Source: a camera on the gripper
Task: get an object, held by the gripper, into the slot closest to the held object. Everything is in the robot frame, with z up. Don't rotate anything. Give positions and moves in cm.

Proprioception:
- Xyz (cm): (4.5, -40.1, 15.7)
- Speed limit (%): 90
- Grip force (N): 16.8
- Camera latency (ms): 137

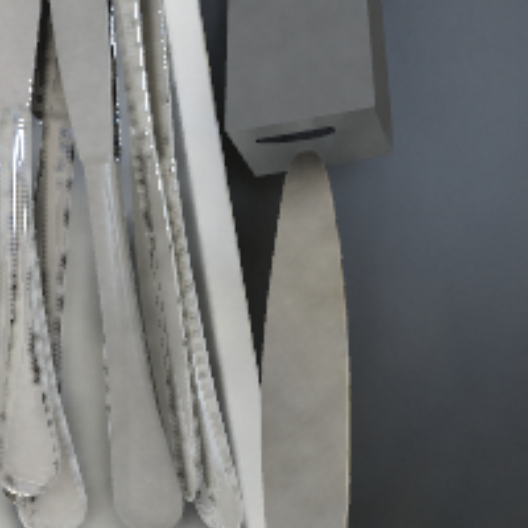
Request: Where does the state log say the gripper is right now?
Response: (4.5, -40.1, 15.7)
